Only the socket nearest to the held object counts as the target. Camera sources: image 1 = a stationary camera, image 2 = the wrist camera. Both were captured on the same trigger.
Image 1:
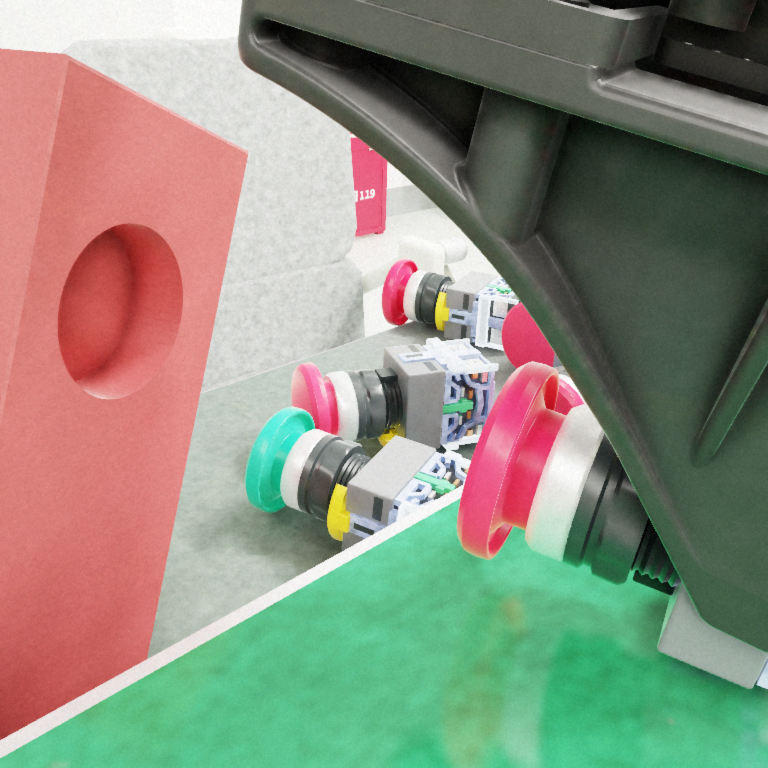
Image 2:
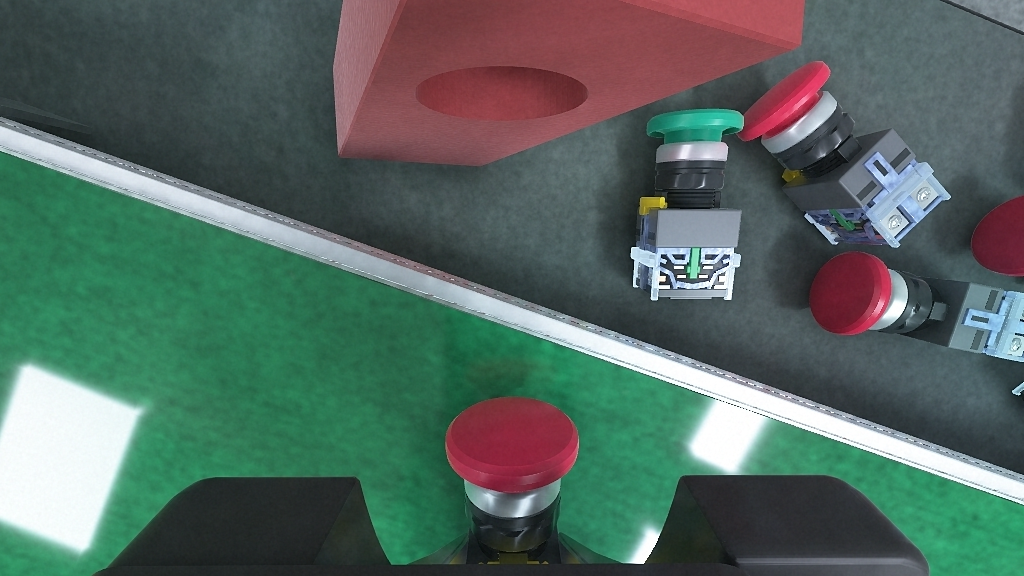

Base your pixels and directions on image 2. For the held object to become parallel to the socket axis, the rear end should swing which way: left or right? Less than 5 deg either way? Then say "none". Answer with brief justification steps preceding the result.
Leading end at (511, 422)
50 mm back along its center line: (513, 559)
If it were straight, that would be at (512, 574)
The difference has a component of 0.9 px right
At about 3.15 px/mm, that's 0.9 / 3.15 = 0.3 mm
Its rear end leans asin(0.3 / 50) = 0° that way
Final answer: none

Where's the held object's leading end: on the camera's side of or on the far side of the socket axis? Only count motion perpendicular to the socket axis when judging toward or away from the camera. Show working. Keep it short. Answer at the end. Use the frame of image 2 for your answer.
Image 2: leading end at (511, 422), socket at (501, 98)
Image 1: leading end at (486, 450), socket at (126, 312)
Let g be the gap along the axis, d the offset away from image 2's camera, and s the offset to the right in image 2
s ≈ 2.1 mm
In image 2 it looks 86.7 mm out along the axis: 0.96 g + 0.28 d = 86.7
In image 1 it looks 10.3 mm across the axis (down is positive): 0.89 d - 0.46 s = 10.3
Solving: g = 86.6 mm, d = 12.7 mm
Final answer: far side

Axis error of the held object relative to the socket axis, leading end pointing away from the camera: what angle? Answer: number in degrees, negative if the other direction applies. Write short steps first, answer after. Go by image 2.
If it were straight, the held object would be seen about 116° from end-on
It's seen about 122° from end-on
Its rear end leans 122 - 116 = 6° away from the camera, so its leading end points towards the camera
Final answer: -6
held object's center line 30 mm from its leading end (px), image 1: (638, 506)
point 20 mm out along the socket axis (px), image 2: (502, 185)
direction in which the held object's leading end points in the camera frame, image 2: [-0.01, -0.97, -0.25]
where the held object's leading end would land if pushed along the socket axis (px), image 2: (510, 113)
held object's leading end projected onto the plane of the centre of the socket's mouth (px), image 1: (138, 360)
